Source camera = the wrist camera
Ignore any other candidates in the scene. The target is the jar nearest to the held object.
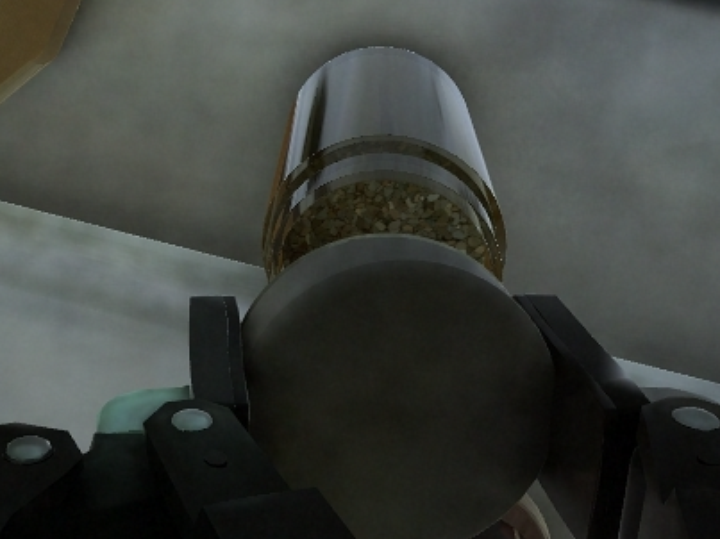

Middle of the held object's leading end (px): (378, 376)
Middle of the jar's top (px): (382, 279)
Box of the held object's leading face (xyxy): [228, 231, 529, 512]
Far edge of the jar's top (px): (385, 381)
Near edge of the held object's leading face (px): (371, 232)
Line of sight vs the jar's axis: 25 degrees
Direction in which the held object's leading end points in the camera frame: [0.01, -0.23, 0.97]
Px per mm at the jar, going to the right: 6.0
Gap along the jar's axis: 24 mm
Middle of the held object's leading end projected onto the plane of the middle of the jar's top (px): (377, 304)
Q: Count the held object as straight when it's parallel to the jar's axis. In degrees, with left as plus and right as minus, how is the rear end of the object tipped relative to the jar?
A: -11°
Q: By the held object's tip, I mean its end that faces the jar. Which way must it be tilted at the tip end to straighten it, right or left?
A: right
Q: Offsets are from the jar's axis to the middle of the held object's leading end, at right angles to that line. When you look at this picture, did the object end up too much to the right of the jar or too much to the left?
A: left
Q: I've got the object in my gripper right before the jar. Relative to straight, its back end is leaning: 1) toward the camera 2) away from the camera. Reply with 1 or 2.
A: 1
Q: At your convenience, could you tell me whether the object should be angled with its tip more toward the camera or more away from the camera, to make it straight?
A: Toward
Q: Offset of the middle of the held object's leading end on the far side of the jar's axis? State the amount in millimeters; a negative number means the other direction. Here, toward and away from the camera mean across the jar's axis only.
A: +5
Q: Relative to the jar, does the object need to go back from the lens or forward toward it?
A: Forward toward the lens, 5 mm.
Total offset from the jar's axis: 5 mm
